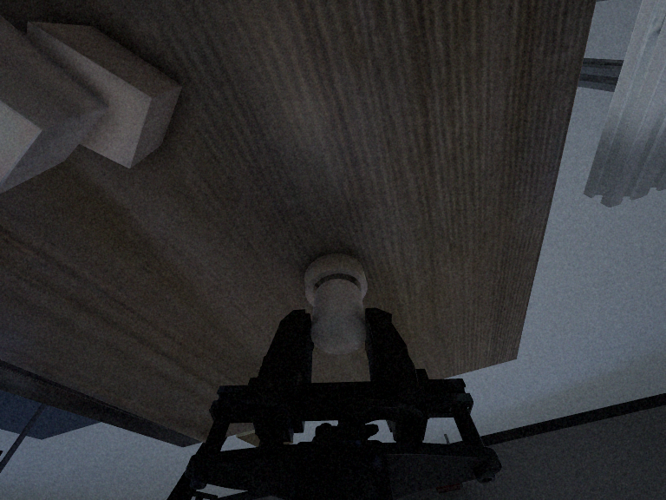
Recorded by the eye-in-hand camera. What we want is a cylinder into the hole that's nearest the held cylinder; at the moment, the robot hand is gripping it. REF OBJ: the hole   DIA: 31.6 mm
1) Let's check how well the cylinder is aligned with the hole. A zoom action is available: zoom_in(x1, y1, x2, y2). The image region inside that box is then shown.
zoom_in(280, 260, 420, 400)
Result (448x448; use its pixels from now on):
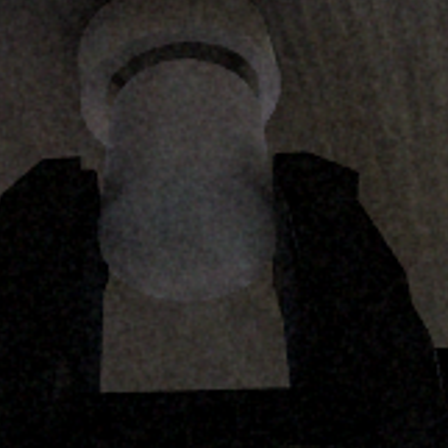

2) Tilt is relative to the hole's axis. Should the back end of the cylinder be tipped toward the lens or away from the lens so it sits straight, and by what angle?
Away from the lens, 13°

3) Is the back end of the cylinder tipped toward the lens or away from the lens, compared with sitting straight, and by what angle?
Toward the lens, 13°

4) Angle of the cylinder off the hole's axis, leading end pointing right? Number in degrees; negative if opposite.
5

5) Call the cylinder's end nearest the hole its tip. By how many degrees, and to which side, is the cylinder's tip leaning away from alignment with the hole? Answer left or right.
5 degrees, right

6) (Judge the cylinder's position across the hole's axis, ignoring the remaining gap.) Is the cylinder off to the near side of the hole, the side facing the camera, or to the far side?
near

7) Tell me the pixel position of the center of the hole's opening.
[182, 100]

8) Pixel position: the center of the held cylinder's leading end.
[186, 122]

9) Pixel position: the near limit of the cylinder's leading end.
[177, 58]

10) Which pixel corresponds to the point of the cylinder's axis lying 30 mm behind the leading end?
[188, 239]

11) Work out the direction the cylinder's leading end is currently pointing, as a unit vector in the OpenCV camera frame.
[0.01, -0.45, 0.89]

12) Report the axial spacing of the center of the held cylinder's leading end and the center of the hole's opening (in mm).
10 mm

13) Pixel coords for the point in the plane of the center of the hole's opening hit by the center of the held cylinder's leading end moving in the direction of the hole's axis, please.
[179, 85]

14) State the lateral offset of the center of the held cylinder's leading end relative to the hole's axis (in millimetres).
5 mm
